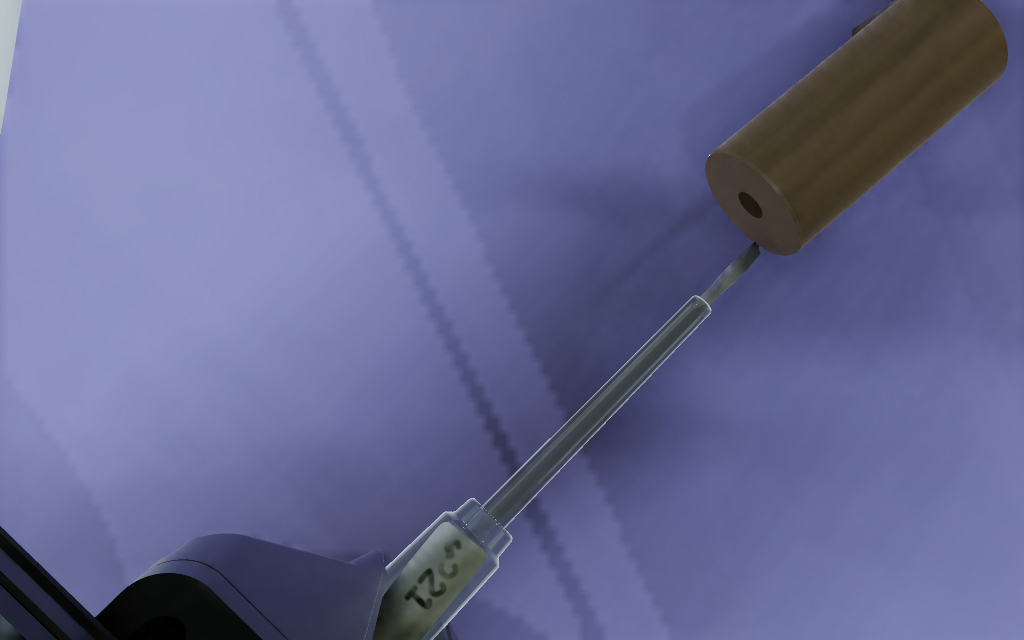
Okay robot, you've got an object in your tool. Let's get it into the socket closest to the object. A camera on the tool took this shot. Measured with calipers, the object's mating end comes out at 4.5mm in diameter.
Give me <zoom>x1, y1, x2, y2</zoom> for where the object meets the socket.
<zoom>610, 160, 850, 400</zoom>
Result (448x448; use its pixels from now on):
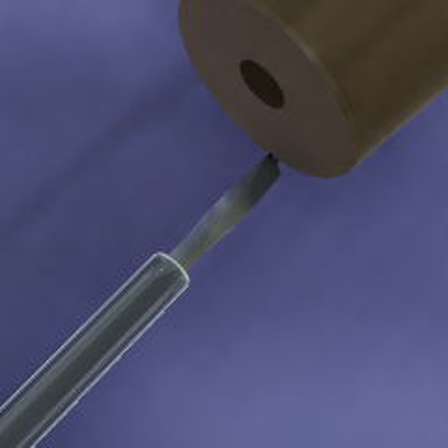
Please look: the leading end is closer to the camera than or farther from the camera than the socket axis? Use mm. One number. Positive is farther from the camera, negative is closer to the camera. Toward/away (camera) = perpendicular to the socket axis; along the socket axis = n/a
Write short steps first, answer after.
Leading end at (275, 163), socket at (262, 84)
Gap along the axis ≈ 2.7 mm
Pushed straight in, it lands at (296, 145)
Its miss has a component of 15.2 px farther from the camera
Scale that way ≈ 4.33 px/mm
Offset = 15.2 / 4.33 = 3.5 mm
So: 3.5
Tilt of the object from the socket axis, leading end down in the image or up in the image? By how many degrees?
5 degrees up
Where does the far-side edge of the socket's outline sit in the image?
(252, 92)
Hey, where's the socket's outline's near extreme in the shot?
(271, 75)
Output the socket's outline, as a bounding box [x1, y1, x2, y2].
[239, 59, 284, 108]
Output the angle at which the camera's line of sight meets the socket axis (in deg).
67
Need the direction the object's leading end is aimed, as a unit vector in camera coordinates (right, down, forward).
[0.71, -0.69, 0.16]
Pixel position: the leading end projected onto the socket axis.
(240, 102)
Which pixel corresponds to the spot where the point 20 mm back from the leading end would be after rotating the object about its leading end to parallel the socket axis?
(119, 295)
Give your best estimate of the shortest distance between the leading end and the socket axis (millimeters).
7.4
